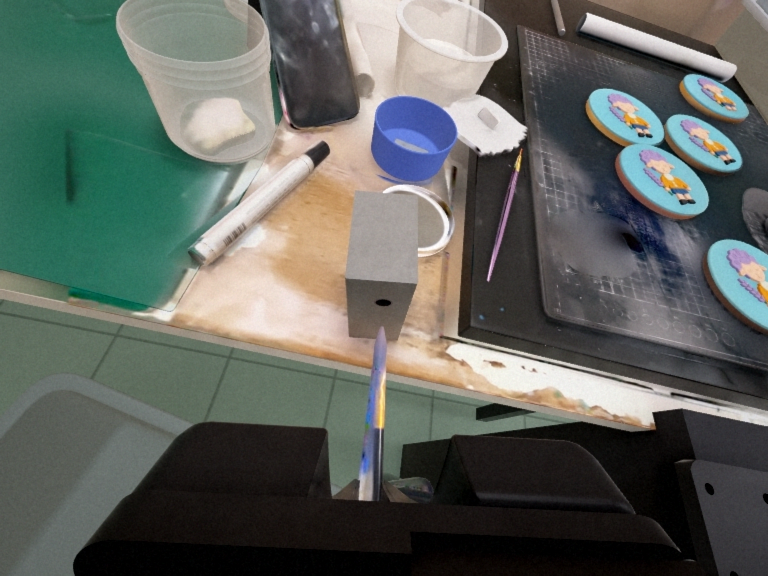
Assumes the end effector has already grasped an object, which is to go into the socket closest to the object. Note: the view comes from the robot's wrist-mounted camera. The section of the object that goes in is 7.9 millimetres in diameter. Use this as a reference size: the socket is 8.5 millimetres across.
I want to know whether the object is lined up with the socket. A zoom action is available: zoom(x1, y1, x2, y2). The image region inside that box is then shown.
zoom(330, 290, 460, 420)
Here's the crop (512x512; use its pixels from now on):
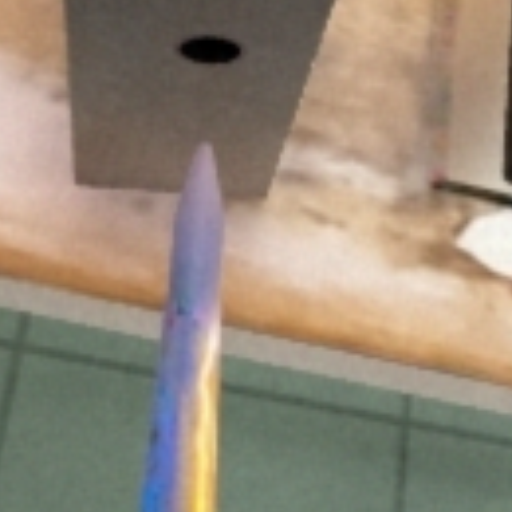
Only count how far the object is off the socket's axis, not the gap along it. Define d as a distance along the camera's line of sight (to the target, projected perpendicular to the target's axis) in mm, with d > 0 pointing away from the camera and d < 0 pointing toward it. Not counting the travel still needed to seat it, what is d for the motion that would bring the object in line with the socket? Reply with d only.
-4.6
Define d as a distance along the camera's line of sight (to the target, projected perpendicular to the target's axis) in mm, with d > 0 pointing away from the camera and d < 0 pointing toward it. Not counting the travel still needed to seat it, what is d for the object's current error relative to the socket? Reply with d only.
4.6
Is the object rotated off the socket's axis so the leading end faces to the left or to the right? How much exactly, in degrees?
Right, 1°
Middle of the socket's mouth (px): (209, 50)
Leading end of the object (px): (204, 146)
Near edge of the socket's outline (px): (210, 36)
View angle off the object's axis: 69°
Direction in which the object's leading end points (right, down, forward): [0.06, -0.88, 0.46]
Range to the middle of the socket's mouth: 17.6 cm
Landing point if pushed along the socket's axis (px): (208, 64)
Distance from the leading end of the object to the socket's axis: 4.6 mm
